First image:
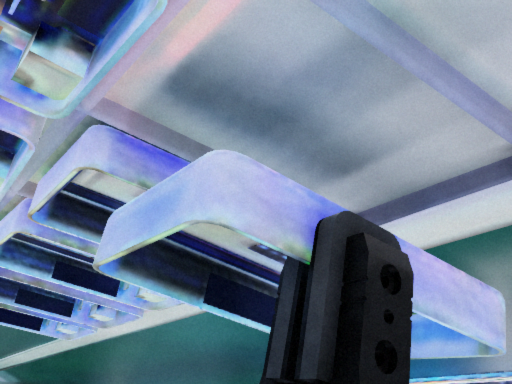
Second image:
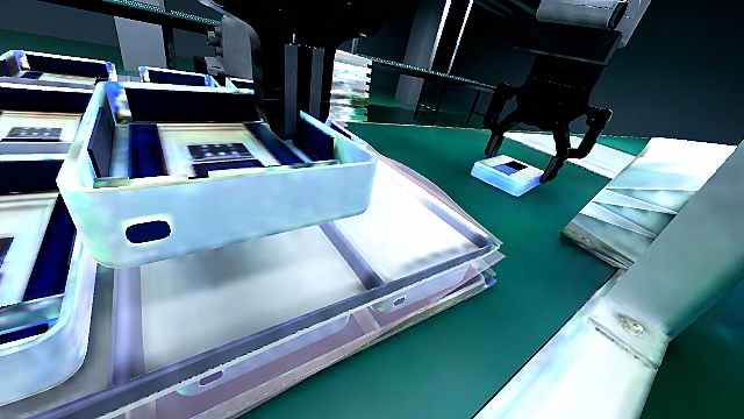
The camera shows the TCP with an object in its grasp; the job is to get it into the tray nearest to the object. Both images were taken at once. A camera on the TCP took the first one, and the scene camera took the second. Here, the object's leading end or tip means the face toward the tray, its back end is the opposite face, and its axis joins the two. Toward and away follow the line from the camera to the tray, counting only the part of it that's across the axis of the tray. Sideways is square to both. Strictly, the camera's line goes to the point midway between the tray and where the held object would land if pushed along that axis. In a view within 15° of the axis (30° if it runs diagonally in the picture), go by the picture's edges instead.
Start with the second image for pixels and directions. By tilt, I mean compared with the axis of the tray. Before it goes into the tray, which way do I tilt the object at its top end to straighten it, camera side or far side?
Camera side
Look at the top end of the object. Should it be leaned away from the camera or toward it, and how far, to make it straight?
Toward the camera, 2 degrees
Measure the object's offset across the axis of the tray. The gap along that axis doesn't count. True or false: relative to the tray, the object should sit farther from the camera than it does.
True
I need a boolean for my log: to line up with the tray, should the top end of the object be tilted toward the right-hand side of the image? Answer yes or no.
yes
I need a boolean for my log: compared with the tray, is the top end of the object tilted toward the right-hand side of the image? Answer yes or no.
no
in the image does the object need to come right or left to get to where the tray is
right
